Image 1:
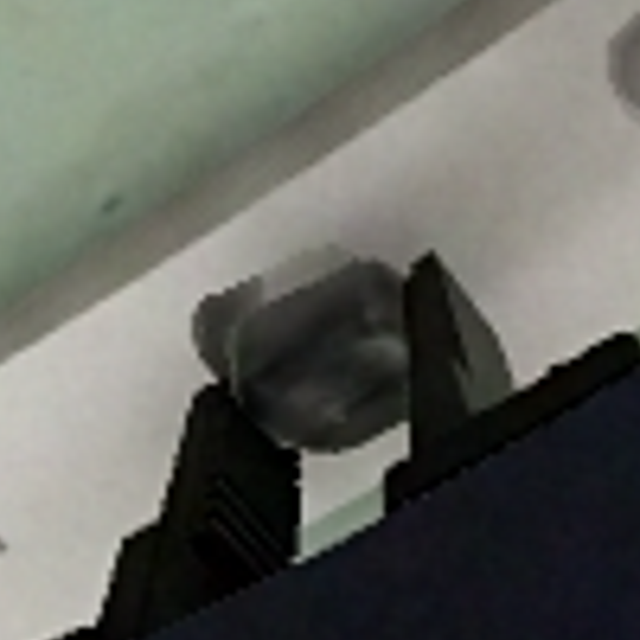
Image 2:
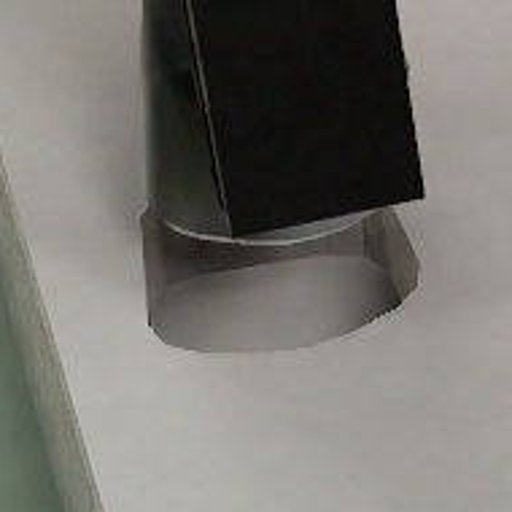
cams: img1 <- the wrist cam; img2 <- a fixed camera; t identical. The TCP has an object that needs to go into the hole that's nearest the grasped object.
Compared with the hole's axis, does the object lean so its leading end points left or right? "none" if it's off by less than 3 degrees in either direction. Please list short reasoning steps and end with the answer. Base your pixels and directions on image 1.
Leading end at (329, 329)
10 mm back along its center line: (338, 375)
If it were straight, that would be at (331, 368)
The difference has a component of 6.8 px right
At about 7.64 px/mm, that's 6.8 / 7.64 = 0.9 mm
Its tail end leans asin(0.9 / 10) = 5° that way, so its leading end points left
So: left
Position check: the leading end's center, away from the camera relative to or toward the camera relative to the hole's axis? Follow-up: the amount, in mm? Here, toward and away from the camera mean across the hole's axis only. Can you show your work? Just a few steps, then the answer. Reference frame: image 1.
Image 1: leading end at (329, 329), hole at (295, 330)
Image 2: leading end at (257, 177), hole at (271, 259)
Let g be the gap along the axis, d the offset away from image 1's camera, and s the offset to the right in image 1
s ≈ 4.8 mm
In image 1 it looks -0.2 mm out along the axis: 0.53 g + 0.85 d - 0.02 s = -0.2
In image 2 it looks 6.9 mm out along the axis: 0.86 g - 0.23 d + 0.46 s = 6.9
Solving: g = 4.6 mm, d = -3.0 mm
So: 3.0 mm toward
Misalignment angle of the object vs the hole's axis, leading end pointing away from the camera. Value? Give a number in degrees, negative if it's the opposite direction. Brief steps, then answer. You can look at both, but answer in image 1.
If it were straight, the object would be seen about 32° from end-on
It's seen about 39° from end-on
Its tail end leans 39 - 32 = 7° away from the camera, so its leading end points toward the camera
So: -7
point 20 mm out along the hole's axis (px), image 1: (294, 410)
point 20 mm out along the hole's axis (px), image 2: (251, 47)
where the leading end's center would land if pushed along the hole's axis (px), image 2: (262, 224)
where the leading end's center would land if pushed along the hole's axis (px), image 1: (329, 312)
